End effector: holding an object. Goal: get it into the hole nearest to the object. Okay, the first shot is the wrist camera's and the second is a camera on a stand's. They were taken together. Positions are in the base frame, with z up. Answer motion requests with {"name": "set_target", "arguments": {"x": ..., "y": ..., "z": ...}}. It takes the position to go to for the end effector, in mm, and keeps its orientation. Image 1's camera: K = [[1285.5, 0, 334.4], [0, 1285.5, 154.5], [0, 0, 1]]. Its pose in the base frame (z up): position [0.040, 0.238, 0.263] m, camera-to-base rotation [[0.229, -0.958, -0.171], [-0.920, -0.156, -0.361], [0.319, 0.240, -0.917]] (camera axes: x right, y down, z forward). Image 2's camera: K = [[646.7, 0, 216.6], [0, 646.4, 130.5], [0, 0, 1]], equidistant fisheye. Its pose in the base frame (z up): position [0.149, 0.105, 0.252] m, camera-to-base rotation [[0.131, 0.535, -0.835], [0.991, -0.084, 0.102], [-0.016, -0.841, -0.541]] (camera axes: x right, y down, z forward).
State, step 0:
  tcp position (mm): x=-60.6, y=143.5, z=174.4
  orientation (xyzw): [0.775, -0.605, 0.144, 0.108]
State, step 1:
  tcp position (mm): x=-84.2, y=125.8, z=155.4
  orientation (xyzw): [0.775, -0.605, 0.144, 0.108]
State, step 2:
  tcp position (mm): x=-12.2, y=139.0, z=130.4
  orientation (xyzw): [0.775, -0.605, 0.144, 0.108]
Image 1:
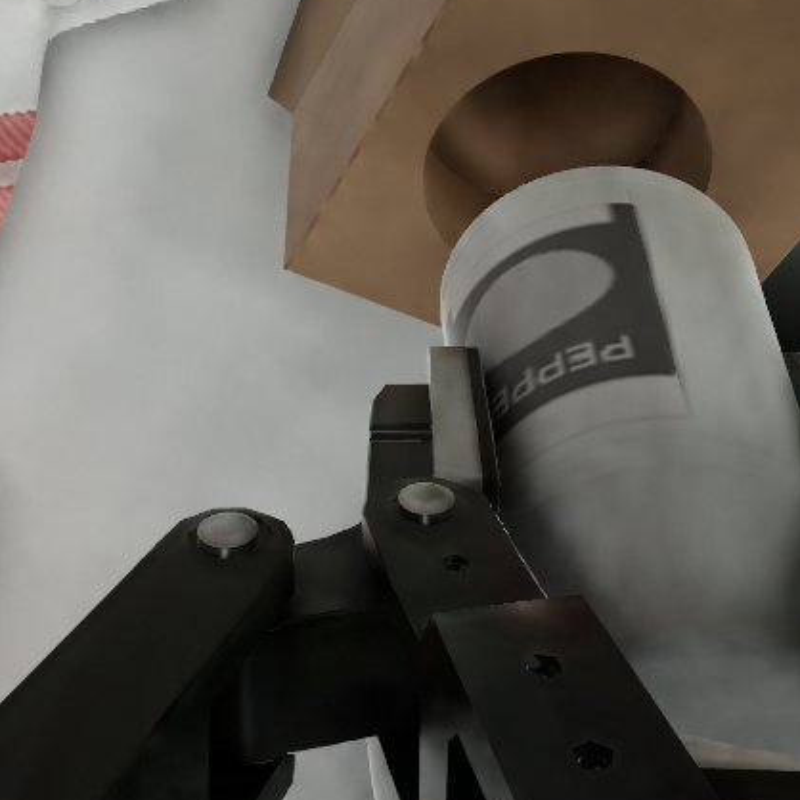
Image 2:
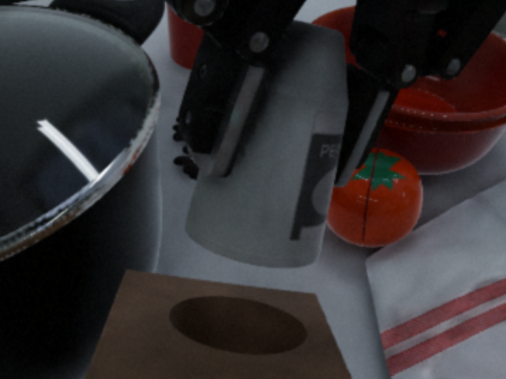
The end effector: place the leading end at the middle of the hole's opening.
{"name": "set_target", "arguments": {"x": 0.0, "y": 132.8, "z": 104.4}}

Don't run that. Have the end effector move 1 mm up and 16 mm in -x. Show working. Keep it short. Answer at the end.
Now at x=-12.2, y=139.0, z=130.4
Move by x=-16.0, y=0.0, z=1.0
x: -12.2 - 16.0 = -28.2
y: 139.0 + 0.0 = 139.0
z: 130.4 + 1.0 = 131.4
=> {"name": "set_target", "arguments": {"x": -28.2, "y": 139.0, "z": 131.4}}
